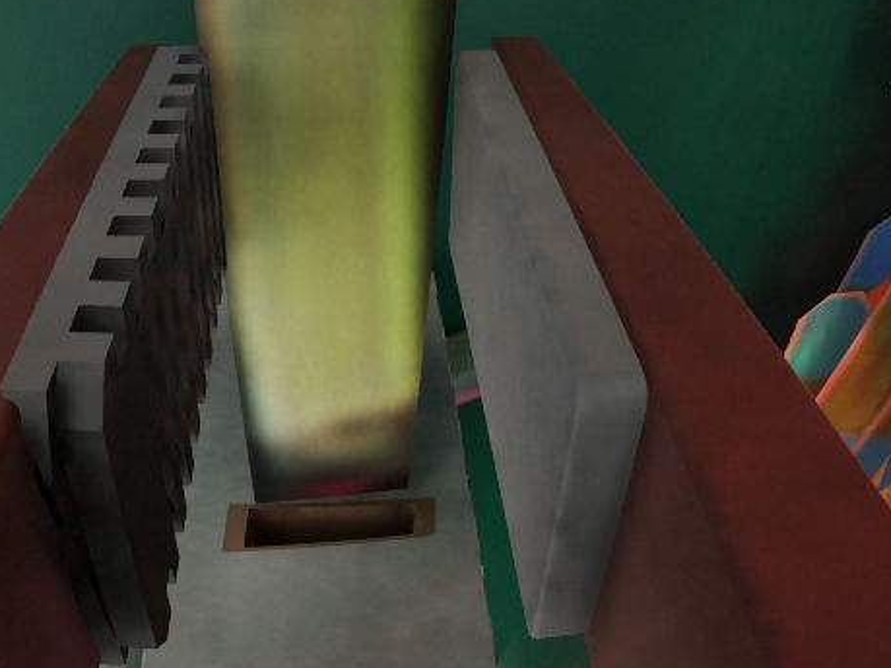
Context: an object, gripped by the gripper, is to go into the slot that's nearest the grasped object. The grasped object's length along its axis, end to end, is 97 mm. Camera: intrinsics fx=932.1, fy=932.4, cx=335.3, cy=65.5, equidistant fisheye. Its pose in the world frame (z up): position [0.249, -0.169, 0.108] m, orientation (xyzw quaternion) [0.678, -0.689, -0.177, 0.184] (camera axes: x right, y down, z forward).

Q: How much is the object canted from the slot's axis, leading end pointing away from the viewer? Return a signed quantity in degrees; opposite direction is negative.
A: 0.9
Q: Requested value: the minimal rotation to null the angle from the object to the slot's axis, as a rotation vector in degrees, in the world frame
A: [0, 1, 0]
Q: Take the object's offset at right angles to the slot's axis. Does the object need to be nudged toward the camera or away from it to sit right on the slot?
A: Toward it
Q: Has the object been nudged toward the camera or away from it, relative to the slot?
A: Away from it
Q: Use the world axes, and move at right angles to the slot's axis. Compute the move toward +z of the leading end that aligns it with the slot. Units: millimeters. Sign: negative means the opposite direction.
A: 5.3
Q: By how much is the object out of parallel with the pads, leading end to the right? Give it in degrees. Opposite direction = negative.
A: -0.2
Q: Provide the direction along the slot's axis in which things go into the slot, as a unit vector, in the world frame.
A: [-1.00, 0.00, 0.00]
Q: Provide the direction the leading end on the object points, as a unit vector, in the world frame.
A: [-1.00, 0.00, -0.02]
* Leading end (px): (332, 486)
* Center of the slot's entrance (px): (330, 526)
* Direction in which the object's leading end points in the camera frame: [0.01, 0.86, 0.51]
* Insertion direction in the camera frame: [0.01, 0.87, 0.49]
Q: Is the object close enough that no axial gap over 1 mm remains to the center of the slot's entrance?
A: Yes
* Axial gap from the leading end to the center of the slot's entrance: 0.6 mm
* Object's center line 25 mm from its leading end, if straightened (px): (329, 344)
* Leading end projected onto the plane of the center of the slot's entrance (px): (332, 489)
